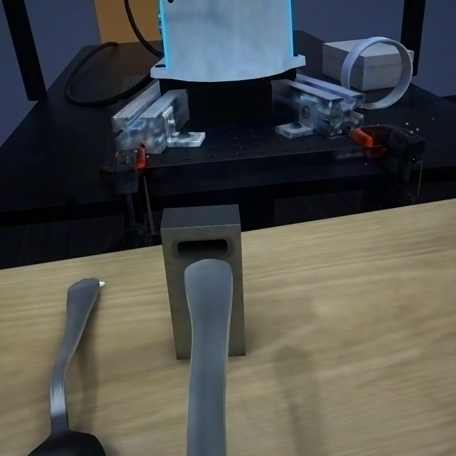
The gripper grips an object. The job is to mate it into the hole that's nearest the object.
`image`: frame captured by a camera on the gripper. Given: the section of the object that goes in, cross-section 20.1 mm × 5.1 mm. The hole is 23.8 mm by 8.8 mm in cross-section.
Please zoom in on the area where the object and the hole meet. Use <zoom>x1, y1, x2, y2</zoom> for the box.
<zoom>90, 160, 310, 380</zoom>
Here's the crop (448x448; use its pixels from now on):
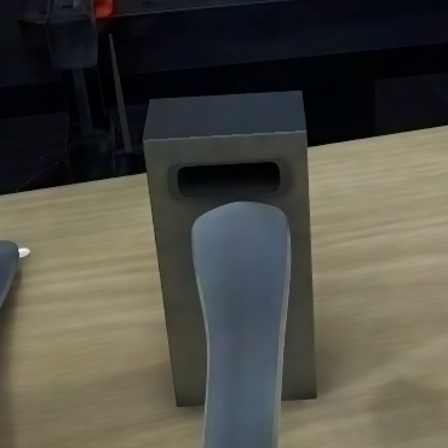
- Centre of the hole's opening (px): [228, 180]
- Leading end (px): [240, 207]
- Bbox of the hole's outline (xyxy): [175, 161, 281, 199]
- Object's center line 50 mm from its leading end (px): [242, 363]
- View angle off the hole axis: 31°
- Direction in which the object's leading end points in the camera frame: [-0.04, -0.47, 0.88]
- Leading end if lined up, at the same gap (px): [227, 224]
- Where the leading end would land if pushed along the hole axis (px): [240, 164]
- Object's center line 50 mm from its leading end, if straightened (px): [239, 363]
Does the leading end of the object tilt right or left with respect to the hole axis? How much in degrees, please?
Left, 1°
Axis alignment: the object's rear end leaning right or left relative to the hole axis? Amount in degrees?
Right, 1°
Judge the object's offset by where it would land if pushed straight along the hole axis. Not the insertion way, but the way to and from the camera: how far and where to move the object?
4.3 mm farther from the camera
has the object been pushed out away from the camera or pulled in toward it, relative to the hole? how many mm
pulled in toward the camera, 4.3 mm
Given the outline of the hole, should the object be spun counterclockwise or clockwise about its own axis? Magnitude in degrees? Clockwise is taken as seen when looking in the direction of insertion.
Clockwise, 2°
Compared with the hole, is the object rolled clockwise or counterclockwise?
Counterclockwise
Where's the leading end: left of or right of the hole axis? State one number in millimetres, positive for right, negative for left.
+2.6
